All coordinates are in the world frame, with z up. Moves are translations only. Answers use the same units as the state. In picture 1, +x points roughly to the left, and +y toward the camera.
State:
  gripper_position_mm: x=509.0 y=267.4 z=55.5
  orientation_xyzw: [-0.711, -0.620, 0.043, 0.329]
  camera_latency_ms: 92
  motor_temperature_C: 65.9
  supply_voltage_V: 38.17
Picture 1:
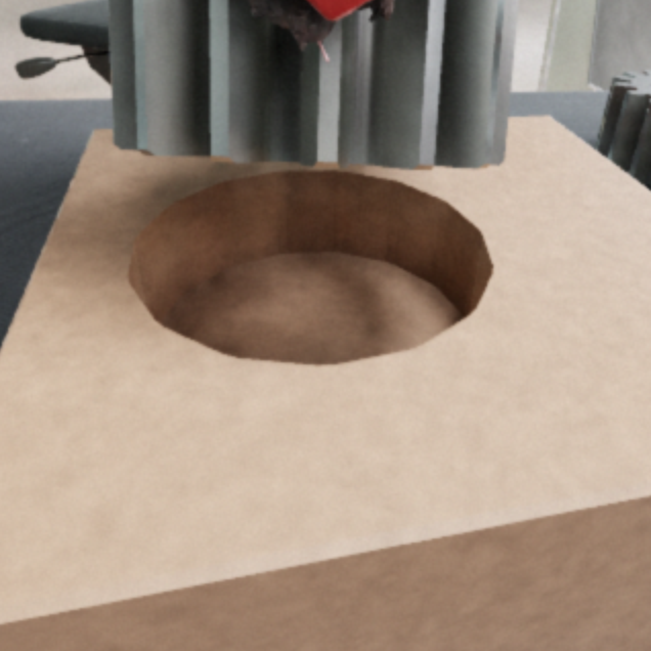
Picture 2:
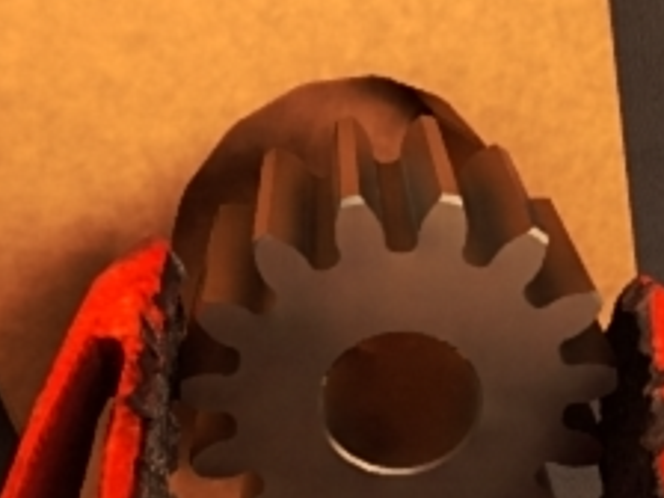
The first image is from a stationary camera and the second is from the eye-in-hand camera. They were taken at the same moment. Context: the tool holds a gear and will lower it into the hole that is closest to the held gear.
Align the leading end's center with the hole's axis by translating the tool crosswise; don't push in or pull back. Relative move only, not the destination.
x=-0.1 y=-0.3 z=0.0
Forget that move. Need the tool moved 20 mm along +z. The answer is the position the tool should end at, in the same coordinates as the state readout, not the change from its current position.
x=509.0 y=267.4 z=75.5
